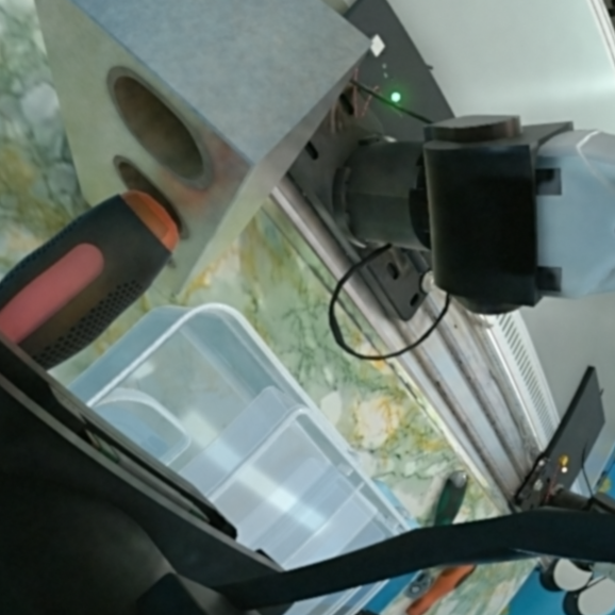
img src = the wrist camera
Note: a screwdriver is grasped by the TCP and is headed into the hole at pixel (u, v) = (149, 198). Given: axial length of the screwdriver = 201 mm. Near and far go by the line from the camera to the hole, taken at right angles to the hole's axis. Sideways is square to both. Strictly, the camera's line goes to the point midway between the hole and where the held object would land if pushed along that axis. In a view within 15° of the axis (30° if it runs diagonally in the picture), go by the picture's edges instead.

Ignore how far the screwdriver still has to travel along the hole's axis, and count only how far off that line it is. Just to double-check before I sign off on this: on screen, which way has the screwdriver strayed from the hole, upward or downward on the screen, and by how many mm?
Downward, 4.8 mm

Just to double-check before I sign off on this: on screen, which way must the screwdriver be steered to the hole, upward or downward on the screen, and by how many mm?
Upward, 4.8 mm

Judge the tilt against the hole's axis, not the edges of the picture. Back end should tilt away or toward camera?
toward

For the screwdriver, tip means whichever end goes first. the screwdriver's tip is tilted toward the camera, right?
yes

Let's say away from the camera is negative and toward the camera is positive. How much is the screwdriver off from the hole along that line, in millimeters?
+18.5 mm

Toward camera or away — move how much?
18.5 mm away from the camera.

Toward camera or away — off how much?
18.5 mm toward the camera.
